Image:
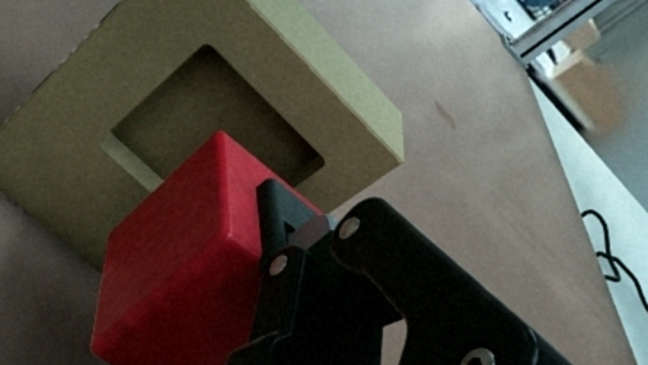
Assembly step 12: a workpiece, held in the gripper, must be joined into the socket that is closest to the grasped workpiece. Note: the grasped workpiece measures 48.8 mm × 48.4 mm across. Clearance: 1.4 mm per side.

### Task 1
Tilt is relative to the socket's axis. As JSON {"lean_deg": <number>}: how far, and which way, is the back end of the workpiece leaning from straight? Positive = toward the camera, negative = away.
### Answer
{"lean_deg": 4}

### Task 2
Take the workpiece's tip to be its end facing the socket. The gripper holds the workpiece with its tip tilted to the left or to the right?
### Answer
The tip is tilted to the left.

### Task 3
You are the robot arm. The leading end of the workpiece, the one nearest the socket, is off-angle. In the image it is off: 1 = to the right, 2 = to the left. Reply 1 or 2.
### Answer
2

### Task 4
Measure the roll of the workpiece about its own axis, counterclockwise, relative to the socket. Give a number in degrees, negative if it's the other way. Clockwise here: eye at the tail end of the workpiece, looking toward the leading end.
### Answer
1

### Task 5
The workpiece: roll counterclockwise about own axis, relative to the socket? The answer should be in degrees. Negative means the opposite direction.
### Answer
1

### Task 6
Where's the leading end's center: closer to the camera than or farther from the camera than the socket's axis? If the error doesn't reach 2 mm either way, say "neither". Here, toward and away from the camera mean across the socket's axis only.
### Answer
Farther

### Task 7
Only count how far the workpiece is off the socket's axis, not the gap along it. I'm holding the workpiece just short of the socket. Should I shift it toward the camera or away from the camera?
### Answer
I should shift it toward the camera.

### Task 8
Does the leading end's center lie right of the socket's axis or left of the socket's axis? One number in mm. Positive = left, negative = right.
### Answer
-11.2

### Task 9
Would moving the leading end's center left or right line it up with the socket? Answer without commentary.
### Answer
Left

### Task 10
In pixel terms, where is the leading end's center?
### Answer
(223, 228)

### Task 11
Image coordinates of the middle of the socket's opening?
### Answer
(209, 152)

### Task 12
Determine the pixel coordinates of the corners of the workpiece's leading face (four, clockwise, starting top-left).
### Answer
(106, 233), (218, 125), (338, 223), (226, 315)

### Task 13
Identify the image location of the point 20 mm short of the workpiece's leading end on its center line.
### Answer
(225, 270)

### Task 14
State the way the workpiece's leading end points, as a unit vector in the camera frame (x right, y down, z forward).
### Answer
[-0.05, -0.53, 0.85]

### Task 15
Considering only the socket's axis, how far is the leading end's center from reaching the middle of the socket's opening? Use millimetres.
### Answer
18.7 mm

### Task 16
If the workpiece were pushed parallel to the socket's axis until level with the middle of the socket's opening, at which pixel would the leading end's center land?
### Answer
(233, 194)
